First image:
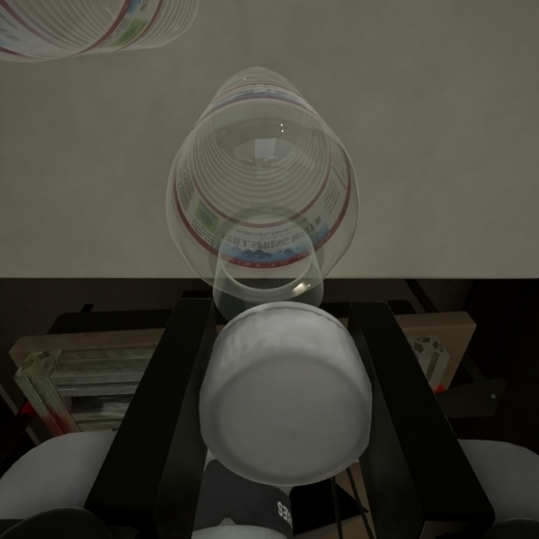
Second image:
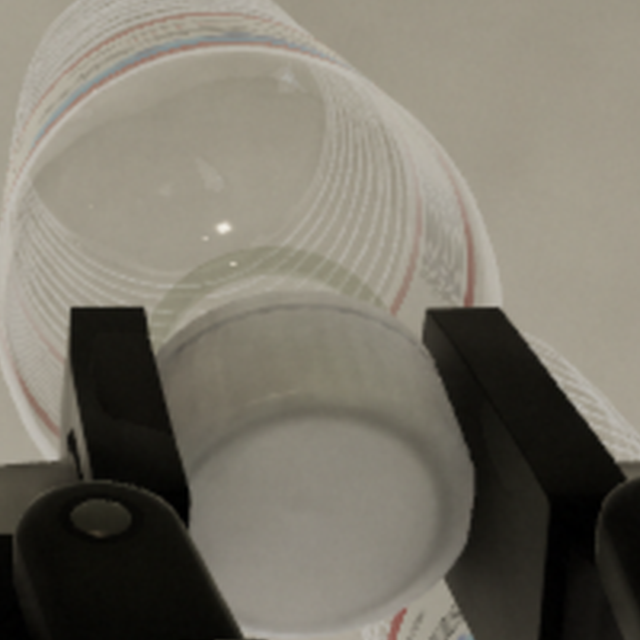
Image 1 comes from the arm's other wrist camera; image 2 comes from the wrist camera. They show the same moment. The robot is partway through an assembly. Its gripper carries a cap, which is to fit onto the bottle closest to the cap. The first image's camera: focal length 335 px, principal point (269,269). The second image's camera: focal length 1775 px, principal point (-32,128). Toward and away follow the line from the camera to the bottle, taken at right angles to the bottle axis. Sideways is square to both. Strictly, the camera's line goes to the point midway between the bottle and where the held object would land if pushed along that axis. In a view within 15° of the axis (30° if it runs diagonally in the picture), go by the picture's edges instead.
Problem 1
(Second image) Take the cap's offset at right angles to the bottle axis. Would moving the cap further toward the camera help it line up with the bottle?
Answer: No

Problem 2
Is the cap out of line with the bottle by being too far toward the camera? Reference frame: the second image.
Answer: Yes

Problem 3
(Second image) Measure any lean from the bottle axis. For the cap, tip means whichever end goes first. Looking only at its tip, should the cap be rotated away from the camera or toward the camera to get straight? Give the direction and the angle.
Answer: Away from the camera, 17°
